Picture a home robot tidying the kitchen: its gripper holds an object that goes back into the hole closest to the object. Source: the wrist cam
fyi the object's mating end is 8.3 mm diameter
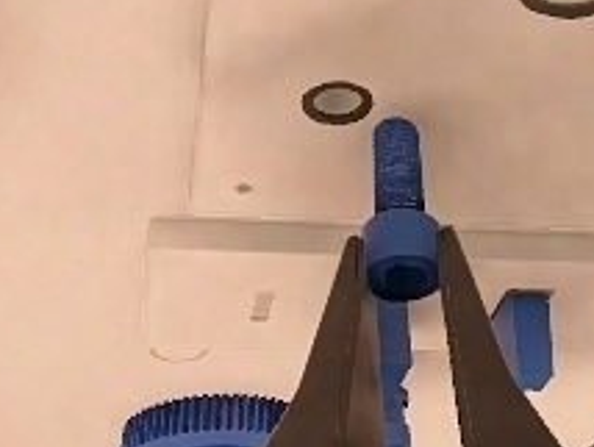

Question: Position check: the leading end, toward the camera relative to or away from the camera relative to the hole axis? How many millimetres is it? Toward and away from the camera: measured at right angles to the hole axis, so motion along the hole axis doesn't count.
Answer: Away, 5.9 mm
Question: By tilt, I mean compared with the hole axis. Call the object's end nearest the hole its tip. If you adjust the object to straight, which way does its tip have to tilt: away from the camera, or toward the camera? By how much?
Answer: Toward the camera, 6 degrees
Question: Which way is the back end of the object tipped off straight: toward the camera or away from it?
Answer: The back end is tipped toward the camera.
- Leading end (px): (395, 133)
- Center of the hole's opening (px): (337, 103)
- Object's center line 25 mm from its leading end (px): (403, 259)
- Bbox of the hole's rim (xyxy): [313, 88, 362, 118]
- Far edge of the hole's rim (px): (339, 118)
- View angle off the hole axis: 53°
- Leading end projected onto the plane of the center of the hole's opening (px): (394, 119)
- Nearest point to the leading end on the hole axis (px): (338, 117)
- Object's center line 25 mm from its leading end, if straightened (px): (410, 268)
